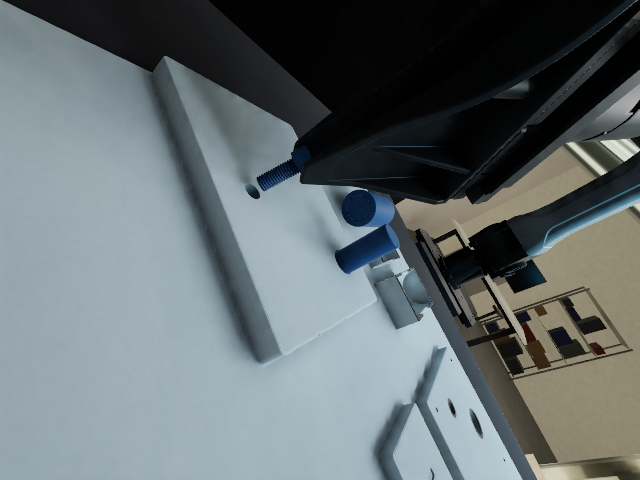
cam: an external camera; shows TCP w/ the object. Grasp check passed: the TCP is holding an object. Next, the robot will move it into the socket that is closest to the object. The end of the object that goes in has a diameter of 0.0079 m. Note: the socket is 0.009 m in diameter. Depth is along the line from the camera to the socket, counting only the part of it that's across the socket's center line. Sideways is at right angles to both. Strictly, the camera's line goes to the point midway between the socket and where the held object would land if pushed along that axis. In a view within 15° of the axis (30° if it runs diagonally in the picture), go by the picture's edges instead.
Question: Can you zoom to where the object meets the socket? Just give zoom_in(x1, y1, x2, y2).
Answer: zoom_in(230, 120, 330, 220)
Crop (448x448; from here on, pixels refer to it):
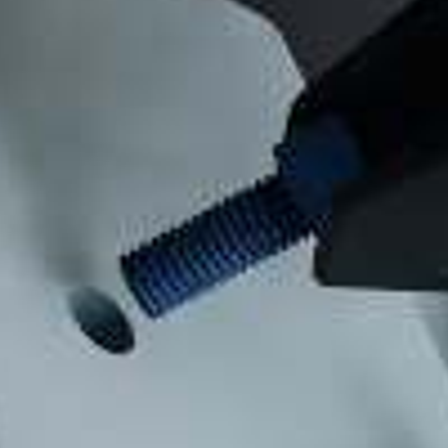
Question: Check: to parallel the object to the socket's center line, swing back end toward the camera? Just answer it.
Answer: yes
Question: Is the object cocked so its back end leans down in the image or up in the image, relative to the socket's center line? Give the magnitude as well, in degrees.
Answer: down, 11°
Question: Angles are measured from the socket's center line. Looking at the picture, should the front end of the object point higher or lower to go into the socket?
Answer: lower
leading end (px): (136, 289)
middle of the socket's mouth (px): (102, 318)
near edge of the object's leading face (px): (131, 296)
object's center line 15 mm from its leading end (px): (258, 222)
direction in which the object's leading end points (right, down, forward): [-0.89, 0.45, 0.10]
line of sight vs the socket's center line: 58°
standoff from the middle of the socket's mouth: 5.5 mm
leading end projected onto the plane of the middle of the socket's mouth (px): (102, 317)
